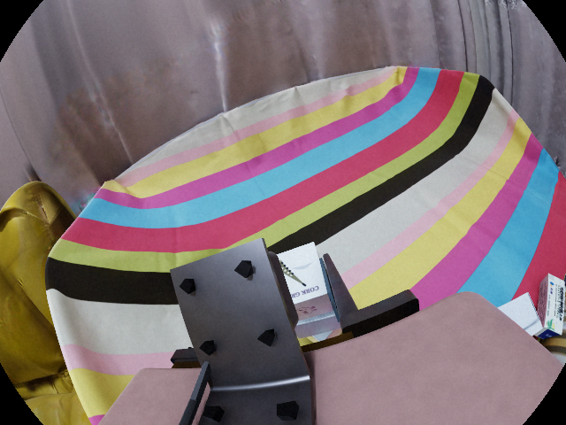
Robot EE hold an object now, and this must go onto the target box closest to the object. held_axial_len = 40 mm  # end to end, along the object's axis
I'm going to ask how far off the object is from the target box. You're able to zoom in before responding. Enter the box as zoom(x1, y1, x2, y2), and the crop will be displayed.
zoom(250, 230, 370, 350)
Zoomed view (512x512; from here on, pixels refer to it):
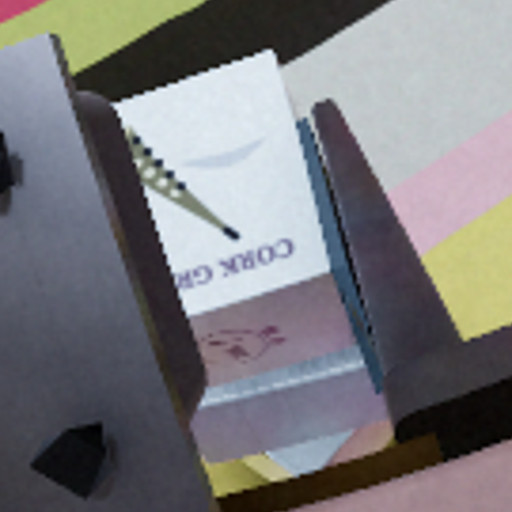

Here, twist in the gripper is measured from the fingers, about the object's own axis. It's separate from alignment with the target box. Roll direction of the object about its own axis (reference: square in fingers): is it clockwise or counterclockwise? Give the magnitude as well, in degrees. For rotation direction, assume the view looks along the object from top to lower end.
0.3° clockwise
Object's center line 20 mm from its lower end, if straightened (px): x=222, y=221
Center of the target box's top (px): x=251, y=285

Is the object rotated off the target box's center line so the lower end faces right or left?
Right
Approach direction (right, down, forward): [0.27, 0.75, 0.61]
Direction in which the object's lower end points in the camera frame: [0.33, 0.63, 0.70]
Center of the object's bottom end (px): x=244, y=275
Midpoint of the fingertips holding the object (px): x=196, y=213
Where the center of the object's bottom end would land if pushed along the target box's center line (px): x=249, y=288
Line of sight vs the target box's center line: 29.8°
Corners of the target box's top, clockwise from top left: x=137, y=216, x=326, y=165, x=383, y=360, x=164, y=415

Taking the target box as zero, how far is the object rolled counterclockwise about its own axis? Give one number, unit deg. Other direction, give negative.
0.8
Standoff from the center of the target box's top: 5.2 mm
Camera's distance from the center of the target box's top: 18.4 cm
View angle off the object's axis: 24.3°
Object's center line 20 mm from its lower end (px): x=215, y=237

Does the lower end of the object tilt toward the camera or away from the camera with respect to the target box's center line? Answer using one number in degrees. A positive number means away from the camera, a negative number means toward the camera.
6.9

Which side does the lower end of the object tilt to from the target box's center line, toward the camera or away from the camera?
Away
